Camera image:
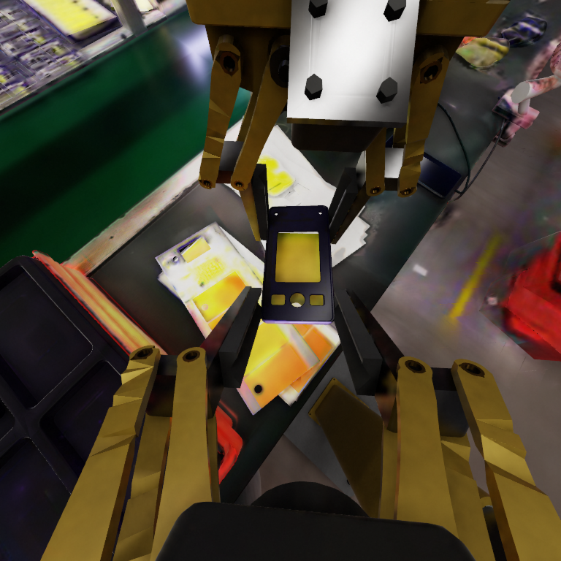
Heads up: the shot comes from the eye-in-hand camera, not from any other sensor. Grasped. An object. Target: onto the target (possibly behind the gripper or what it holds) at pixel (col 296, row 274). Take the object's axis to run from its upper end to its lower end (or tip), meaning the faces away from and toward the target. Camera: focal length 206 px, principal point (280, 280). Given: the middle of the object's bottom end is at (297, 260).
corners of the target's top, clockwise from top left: (271, 232), (321, 233), (324, 322), (267, 320)
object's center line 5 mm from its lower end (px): (297, 257)

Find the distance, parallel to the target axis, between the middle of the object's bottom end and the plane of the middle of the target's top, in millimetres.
Hard to tell from this far: probably 4 to 23 mm. A closer look would settle it.
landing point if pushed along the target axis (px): (296, 265)
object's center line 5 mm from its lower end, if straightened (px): (298, 258)

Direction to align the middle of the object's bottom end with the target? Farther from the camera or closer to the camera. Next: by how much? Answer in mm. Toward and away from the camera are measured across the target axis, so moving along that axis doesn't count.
closer, 7.9 mm

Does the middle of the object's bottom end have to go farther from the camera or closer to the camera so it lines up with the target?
closer

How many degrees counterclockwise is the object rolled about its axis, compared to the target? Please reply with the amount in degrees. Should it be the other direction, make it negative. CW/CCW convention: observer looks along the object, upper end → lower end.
0

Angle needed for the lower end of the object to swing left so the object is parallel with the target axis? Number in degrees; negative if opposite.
6

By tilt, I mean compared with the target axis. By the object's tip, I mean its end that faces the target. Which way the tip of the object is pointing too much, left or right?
It points too much to the right.

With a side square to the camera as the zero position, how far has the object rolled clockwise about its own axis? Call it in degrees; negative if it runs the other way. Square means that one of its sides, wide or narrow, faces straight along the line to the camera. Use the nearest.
-1

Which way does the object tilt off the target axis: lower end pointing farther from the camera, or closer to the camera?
closer
